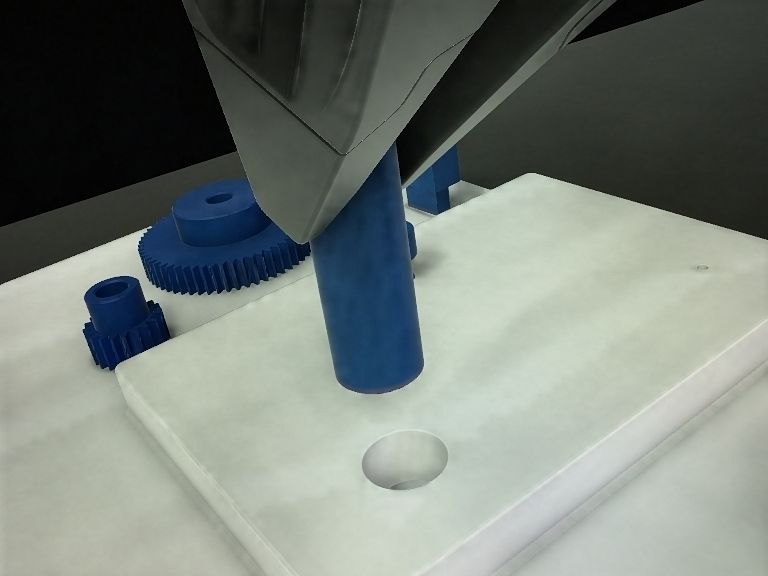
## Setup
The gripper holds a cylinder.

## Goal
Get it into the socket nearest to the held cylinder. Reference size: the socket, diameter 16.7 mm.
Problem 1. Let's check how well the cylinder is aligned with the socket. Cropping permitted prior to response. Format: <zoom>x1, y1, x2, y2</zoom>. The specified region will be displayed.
<zoom>240, 150, 660, 570</zoom>
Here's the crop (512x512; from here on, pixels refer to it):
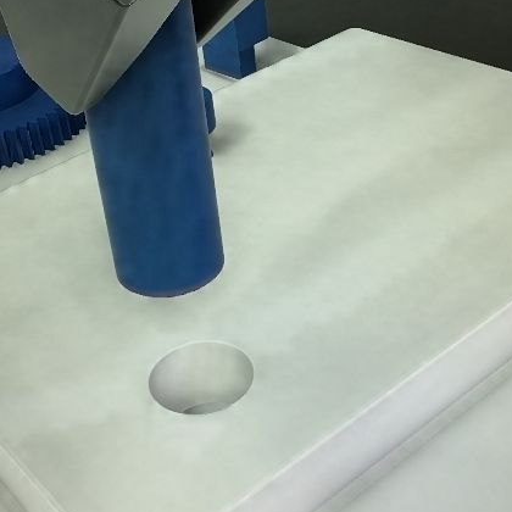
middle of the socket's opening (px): (200, 375)
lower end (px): (170, 267)
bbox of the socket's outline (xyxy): [149, 340, 252, 413]
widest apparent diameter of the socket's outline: 105 px
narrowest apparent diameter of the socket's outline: 71 px
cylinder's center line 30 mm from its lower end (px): (140, 81)
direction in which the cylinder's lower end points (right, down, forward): [0.13, 0.87, 0.47]
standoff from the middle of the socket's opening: 23 mm
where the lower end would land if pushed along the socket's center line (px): (191, 381)
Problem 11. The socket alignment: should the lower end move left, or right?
right
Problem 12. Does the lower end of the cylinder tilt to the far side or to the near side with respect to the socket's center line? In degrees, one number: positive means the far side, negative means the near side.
-1
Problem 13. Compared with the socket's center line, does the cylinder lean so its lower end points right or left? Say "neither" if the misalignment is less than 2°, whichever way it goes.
neither
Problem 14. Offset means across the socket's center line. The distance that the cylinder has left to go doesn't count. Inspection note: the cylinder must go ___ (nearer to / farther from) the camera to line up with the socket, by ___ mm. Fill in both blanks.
Farther from, 1 mm
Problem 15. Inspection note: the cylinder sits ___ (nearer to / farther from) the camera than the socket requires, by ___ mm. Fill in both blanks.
Nearer to, 1 mm
